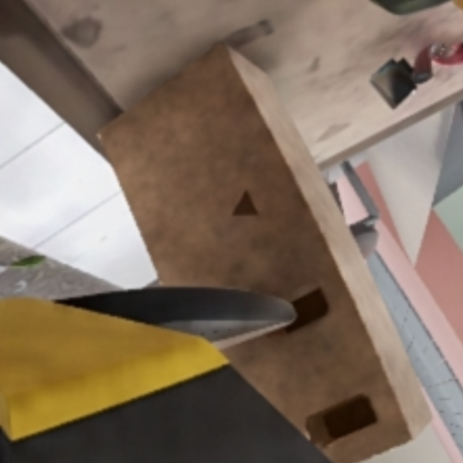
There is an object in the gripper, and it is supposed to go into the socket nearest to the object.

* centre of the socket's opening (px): (293, 311)
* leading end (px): (290, 312)
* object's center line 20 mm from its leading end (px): (237, 320)
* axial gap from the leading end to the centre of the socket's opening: 2.3 mm
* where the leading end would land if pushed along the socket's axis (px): (293, 311)
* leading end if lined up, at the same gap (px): (290, 311)
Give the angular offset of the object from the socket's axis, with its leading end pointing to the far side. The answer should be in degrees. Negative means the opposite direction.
-20.2
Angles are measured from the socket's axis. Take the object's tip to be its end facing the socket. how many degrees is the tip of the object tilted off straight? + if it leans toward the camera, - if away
+20.2°
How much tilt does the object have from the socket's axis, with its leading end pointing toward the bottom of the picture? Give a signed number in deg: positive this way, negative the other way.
-4.1
